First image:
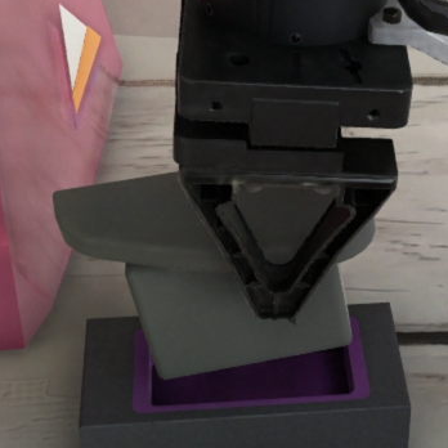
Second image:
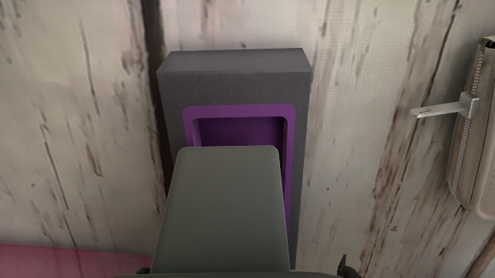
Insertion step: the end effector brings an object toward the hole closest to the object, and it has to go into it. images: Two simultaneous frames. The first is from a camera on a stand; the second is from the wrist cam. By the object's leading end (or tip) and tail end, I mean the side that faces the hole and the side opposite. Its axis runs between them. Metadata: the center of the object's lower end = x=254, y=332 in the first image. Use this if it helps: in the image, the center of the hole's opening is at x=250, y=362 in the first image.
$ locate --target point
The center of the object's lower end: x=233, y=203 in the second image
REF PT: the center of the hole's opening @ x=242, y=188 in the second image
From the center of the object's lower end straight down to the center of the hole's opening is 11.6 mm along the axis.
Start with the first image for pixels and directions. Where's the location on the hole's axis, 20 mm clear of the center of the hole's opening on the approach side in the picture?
x=249, y=321
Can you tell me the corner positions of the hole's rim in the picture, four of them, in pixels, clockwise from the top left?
x=149, y=332, x=344, y=321, x=355, y=393, x=148, y=406
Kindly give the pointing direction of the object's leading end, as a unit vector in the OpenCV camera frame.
[0.14, 0.79, 0.59]
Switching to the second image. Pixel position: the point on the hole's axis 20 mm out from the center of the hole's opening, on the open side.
x=241, y=221
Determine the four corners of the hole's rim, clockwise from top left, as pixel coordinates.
x=189, y=118, x=288, y=116, x=282, y=242, x=207, y=243
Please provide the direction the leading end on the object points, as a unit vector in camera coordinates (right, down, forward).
[0.00, -0.67, 0.74]
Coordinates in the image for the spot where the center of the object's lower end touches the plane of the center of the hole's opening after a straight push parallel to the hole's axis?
x=234, y=185
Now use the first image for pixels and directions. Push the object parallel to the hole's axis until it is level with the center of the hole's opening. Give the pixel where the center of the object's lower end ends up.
x=254, y=355
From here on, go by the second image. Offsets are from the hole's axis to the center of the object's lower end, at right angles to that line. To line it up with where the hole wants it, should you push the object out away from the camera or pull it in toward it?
Push out
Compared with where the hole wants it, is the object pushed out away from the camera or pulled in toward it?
Pulled in
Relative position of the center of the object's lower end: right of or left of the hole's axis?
Left
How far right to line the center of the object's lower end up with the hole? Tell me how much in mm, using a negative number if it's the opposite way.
3.5
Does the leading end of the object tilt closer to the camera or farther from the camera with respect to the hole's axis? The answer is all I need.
Closer
